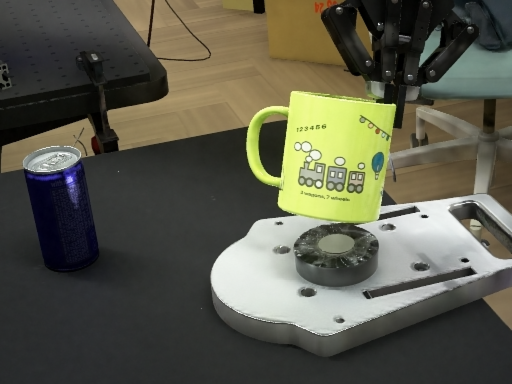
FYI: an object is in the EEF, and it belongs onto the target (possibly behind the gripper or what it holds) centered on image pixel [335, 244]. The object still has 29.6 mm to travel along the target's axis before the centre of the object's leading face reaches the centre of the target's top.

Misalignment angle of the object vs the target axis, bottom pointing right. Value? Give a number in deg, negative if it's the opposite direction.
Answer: -10
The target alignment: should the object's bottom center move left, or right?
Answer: Right
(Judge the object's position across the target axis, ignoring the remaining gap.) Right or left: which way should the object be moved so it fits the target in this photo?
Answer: right
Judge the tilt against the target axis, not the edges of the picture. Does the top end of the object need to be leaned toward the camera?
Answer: Yes
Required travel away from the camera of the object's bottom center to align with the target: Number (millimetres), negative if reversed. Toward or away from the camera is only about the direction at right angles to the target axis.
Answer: -2.3
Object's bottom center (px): (327, 212)
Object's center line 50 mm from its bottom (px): (336, 153)
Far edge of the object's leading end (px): (324, 204)
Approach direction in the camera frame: [0.08, 0.88, 0.47]
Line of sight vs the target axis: 58°
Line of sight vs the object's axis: 81°
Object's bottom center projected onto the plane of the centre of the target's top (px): (329, 243)
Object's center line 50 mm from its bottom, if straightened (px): (325, 158)
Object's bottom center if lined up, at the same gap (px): (334, 213)
